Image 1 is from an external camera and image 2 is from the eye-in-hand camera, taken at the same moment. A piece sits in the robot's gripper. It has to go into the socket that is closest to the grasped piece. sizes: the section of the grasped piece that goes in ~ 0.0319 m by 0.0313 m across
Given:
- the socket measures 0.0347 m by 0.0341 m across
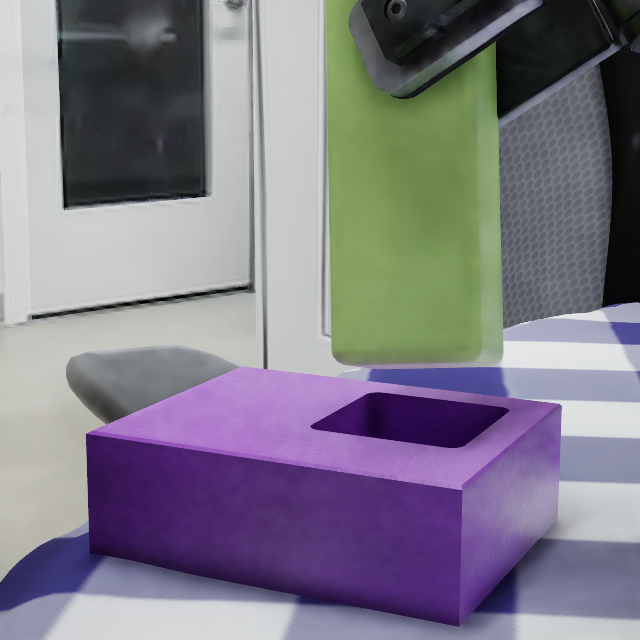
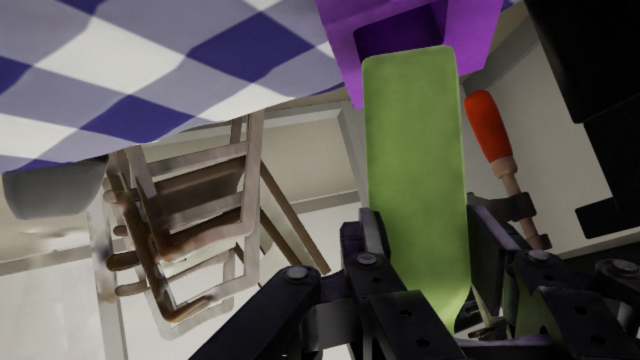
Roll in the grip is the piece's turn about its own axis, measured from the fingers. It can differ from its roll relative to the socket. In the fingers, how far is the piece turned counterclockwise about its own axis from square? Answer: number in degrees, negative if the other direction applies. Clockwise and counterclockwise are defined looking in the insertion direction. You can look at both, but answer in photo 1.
19

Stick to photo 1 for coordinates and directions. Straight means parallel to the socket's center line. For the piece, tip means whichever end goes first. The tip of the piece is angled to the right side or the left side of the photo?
It is angled to the right side.

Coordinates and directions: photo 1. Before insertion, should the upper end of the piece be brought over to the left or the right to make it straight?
right

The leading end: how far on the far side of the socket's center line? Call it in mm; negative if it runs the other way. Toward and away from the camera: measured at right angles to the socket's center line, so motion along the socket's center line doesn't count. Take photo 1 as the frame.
-1

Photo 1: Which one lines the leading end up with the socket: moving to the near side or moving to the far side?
far side

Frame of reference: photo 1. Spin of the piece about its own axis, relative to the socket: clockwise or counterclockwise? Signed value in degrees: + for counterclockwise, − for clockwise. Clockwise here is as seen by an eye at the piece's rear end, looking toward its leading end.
9

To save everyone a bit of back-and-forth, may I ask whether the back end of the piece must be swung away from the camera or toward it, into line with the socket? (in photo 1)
Toward

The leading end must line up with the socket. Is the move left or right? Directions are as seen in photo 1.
left
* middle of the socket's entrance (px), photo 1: [412, 418]
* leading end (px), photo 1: [420, 366]
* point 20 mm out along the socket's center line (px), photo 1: [413, 326]
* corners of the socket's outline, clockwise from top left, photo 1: [305, 428], [371, 391], [513, 408], [459, 449]
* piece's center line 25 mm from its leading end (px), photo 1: [418, 248]
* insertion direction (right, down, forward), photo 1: [0.00, 0.98, 0.20]
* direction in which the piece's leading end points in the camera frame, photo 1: [0.01, 1.00, -0.07]
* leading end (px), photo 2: [411, 62]
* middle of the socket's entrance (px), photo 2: [401, 37]
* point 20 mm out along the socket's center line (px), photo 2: [417, 84]
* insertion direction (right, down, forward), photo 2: [-0.25, -0.94, 0.25]
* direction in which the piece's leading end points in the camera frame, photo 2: [-0.04, -1.00, 0.09]
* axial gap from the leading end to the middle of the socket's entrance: 12 mm
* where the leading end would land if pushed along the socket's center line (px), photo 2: [402, 35]
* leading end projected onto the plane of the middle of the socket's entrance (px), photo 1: [419, 419]
